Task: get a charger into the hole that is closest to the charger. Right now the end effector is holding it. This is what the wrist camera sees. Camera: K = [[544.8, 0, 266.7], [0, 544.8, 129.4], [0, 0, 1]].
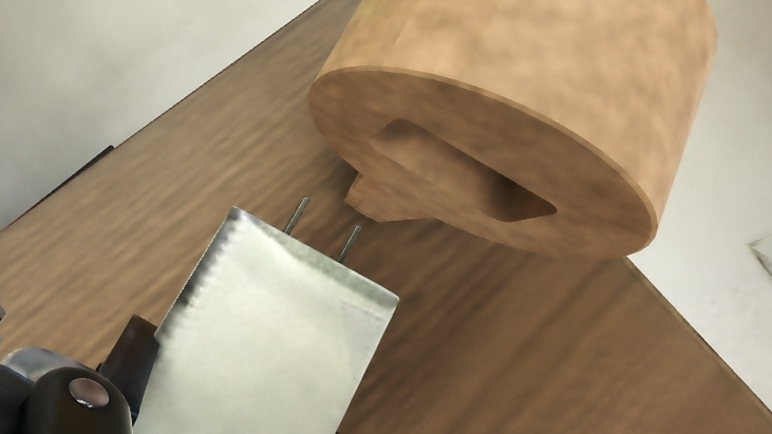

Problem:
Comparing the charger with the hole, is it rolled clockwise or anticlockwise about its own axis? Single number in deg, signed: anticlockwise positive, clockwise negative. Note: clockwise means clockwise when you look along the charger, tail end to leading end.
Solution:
1
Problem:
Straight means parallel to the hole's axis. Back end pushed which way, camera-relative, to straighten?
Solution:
Toward the camera.
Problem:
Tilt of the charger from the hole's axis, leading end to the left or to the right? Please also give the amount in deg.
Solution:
Right, 1°
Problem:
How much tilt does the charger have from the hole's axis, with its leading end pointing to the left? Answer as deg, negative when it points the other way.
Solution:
-1
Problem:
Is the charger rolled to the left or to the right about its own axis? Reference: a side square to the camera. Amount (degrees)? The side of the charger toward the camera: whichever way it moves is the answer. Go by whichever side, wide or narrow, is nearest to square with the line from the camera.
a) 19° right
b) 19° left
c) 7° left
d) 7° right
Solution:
d
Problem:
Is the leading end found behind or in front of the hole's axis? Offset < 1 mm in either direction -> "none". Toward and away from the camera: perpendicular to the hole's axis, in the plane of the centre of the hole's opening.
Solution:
In front
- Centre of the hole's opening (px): [455, 174]
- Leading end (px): [331, 211]
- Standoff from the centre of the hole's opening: 21 mm
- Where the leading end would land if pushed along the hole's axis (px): [375, 129]
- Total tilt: 5°
